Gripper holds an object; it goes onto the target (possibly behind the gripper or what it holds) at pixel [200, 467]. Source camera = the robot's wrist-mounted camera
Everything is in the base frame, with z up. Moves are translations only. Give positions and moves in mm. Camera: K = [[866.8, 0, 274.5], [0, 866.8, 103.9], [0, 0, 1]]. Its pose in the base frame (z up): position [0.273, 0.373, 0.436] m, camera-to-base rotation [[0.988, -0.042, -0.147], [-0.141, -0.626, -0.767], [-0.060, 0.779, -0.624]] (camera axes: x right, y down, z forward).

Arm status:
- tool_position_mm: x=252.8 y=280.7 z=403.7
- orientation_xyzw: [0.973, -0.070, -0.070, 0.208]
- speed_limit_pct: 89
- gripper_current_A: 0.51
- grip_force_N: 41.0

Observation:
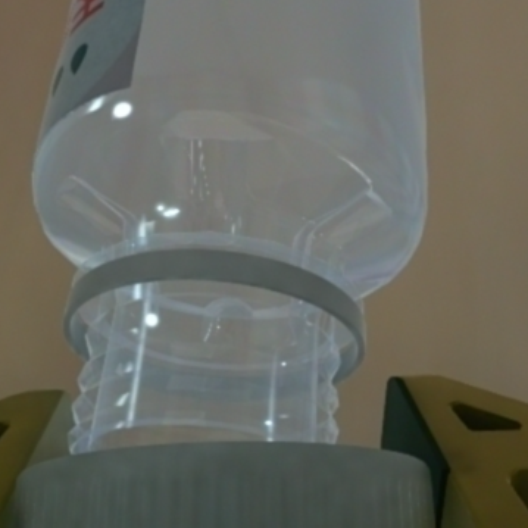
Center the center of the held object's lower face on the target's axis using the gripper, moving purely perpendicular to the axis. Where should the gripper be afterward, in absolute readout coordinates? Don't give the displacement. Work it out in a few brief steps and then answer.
Now at x=252.8 y=280.7 z=403.7
Move by x=-6.2 y=-15.8 z=0.0
x: 252.8 - 6.2 = 246.6
y: 280.7 - 15.8 = 264.9
z: 403.7 + 0.0 = 403.7
=> x=246.6 y=264.9 z=403.7
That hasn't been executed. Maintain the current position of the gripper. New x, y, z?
x=252.8 y=280.7 z=403.7
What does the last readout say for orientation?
[0.973, -0.070, -0.070, 0.208]
